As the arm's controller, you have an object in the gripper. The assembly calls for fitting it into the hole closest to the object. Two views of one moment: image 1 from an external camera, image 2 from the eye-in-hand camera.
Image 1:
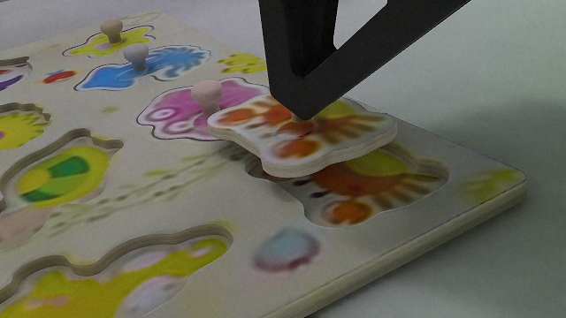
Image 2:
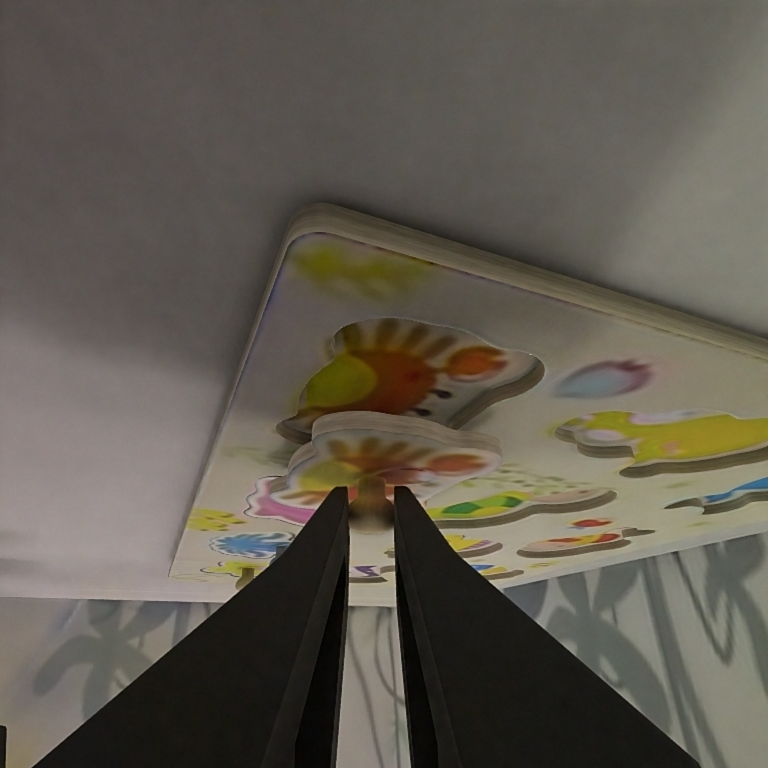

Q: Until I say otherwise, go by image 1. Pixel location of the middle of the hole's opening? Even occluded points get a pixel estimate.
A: (340, 169)

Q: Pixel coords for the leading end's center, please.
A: (297, 130)

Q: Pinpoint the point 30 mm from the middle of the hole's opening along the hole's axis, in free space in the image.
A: (327, 74)

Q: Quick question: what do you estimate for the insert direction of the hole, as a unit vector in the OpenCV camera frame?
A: [0.15, 0.88, 0.44]

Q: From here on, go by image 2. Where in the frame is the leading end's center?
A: (377, 467)

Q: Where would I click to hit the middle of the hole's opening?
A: (399, 406)

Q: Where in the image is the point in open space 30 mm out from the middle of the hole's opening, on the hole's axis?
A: (403, 547)

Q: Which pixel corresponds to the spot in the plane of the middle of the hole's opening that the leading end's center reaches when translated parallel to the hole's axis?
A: (376, 438)

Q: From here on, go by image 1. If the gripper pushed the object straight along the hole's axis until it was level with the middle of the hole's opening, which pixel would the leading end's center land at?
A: (301, 152)

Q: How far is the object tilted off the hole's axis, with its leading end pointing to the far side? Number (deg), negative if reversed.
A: -1

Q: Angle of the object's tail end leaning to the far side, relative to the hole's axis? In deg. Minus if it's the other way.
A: 1

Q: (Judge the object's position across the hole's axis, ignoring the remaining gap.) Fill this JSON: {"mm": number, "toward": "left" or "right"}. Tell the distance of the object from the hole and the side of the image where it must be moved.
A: {"mm": 11.1, "toward": "right"}

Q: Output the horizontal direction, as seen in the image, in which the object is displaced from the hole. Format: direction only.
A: left

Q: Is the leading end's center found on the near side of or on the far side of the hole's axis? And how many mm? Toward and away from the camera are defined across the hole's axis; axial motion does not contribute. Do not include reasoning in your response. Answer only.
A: Far side, 14.9 mm
